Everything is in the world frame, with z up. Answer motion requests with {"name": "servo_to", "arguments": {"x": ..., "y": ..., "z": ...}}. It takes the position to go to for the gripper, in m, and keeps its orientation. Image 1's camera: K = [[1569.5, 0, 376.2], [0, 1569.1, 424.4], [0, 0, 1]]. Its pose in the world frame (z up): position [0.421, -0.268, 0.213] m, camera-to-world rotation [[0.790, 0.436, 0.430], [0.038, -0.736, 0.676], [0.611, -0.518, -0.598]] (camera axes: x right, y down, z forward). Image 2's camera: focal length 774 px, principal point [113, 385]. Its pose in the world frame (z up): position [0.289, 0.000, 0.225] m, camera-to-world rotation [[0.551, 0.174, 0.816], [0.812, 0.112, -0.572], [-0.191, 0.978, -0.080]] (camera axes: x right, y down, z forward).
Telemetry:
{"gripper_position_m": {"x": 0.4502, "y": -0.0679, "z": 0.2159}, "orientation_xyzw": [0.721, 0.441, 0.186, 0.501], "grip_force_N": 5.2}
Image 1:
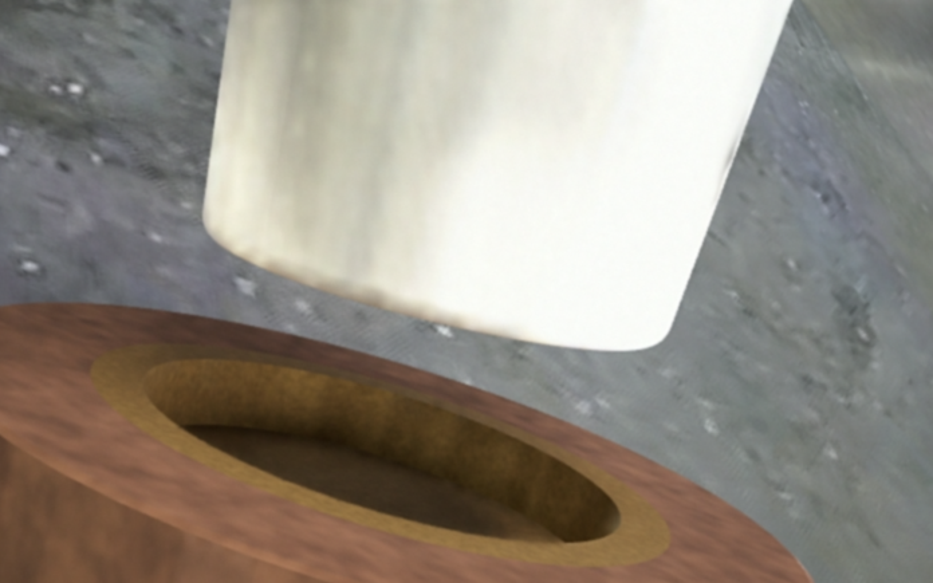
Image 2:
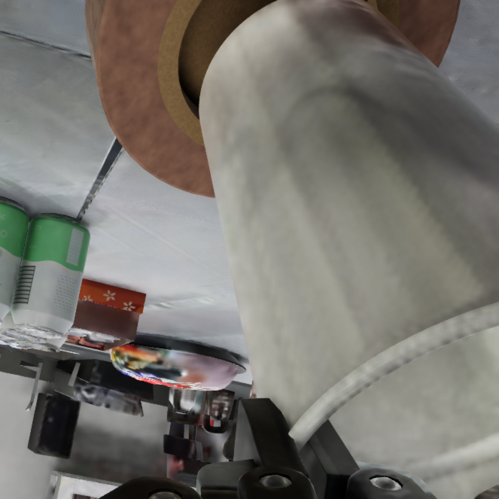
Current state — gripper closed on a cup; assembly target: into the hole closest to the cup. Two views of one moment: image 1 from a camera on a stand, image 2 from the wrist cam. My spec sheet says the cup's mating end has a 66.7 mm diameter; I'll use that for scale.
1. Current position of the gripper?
{"x": 0.4502, "y": -0.0679, "z": 0.2159}
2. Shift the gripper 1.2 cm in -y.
{"name": "servo_to", "arguments": {"x": 0.4502, "y": -0.0799, "z": 0.2159}}
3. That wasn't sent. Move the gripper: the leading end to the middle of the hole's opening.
{"name": "servo_to", "arguments": {"x": 0.4567, "y": -0.0805, "z": 0.1976}}
